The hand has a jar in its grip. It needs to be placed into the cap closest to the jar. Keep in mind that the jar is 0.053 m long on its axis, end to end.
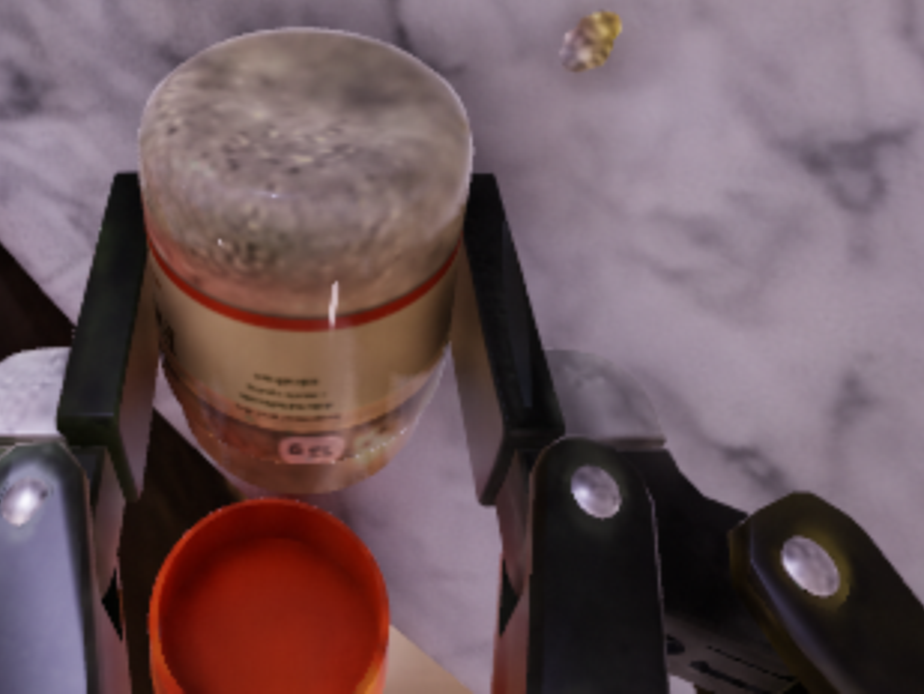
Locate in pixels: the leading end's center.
(301, 369)

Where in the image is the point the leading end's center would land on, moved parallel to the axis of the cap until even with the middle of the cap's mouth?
(298, 614)

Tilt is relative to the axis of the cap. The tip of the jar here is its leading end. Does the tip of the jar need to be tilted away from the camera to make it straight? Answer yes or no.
no

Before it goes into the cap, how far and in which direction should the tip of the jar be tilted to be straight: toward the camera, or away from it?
12° toward the camera

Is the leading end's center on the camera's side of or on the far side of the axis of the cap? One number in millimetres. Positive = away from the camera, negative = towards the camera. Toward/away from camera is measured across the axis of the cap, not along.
-2.4

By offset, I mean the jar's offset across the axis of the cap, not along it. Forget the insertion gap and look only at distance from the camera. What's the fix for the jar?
Move it away from the camera.

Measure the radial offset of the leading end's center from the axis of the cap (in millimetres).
5.7 mm
